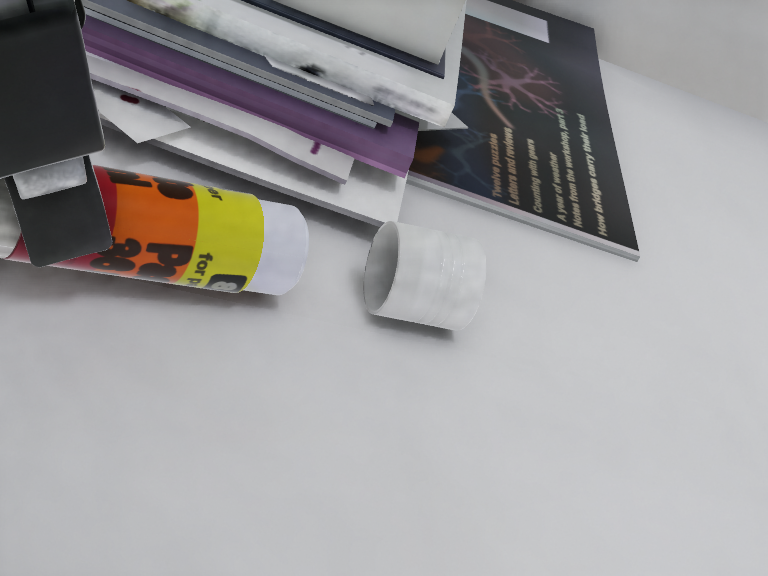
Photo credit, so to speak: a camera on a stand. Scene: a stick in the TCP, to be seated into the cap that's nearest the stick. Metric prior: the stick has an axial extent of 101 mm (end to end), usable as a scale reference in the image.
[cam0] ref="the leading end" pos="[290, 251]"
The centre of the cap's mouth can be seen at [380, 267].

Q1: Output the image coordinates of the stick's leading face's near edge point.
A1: [309, 254]
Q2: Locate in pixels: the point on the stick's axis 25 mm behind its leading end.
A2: [213, 238]
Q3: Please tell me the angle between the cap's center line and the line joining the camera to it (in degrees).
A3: 70
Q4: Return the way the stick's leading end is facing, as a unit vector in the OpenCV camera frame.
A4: [0.85, 0.13, 0.50]
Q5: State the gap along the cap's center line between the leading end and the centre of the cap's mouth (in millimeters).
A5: 29.5
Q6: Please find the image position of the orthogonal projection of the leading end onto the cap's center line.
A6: [289, 248]
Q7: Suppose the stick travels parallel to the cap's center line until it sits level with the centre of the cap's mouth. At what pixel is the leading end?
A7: [382, 269]
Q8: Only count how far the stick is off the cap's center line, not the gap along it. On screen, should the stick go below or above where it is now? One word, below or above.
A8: above
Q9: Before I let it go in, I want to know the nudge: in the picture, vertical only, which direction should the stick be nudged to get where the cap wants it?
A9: Up
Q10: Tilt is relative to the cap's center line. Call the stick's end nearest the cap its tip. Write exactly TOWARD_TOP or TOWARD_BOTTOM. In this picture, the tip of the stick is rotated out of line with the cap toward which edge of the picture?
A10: TOWARD_TOP
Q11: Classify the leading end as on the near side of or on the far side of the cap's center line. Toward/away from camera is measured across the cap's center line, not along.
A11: Near side
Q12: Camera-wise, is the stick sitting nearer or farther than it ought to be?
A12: nearer
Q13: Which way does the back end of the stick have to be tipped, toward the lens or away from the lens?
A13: Away from the lens
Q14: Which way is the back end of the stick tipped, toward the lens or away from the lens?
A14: Toward the lens
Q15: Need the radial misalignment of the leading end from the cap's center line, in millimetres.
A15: 2.0
